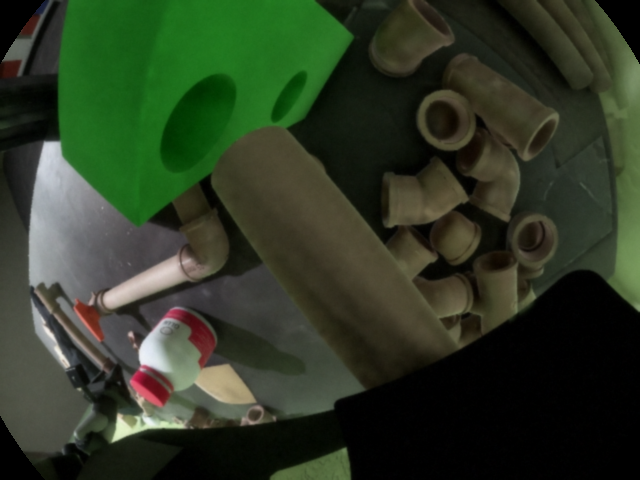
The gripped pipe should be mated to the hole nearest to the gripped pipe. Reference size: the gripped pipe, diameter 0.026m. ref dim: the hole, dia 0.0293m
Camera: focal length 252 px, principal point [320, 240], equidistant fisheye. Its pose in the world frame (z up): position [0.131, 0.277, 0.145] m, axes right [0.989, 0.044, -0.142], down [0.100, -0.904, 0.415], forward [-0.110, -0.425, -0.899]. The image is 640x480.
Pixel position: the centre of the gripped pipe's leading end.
[252, 161]

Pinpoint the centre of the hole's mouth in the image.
[201, 124]

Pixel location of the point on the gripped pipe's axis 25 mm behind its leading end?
[306, 231]

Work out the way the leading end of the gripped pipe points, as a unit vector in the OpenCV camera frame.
[-0.61, -0.78, 0.11]

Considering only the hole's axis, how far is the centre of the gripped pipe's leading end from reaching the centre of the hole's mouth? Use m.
0.0157 m

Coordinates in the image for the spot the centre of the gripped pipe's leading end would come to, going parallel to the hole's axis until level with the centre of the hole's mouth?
[209, 135]

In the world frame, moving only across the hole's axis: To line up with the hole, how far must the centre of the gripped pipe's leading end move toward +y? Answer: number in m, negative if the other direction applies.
0.0033

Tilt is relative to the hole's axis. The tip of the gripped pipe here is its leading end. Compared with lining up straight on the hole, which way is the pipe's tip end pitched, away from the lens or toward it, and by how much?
Away from the lens, 16°

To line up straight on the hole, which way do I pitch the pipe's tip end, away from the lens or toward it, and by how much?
Toward the lens, 16°

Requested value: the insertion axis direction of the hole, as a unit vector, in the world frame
[-0.87, 0.50, 0.00]

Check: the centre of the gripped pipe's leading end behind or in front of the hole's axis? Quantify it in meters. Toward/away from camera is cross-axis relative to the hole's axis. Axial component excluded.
0.0080 m behind

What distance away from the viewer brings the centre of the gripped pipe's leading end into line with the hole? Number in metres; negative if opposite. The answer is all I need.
-0.0080

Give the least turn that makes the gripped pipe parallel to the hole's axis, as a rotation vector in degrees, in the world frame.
[10, 17, 12]

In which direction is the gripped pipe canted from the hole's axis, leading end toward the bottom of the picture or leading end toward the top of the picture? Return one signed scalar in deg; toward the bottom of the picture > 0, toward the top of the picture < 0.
-17

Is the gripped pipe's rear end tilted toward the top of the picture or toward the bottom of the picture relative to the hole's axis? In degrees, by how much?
17 degrees down
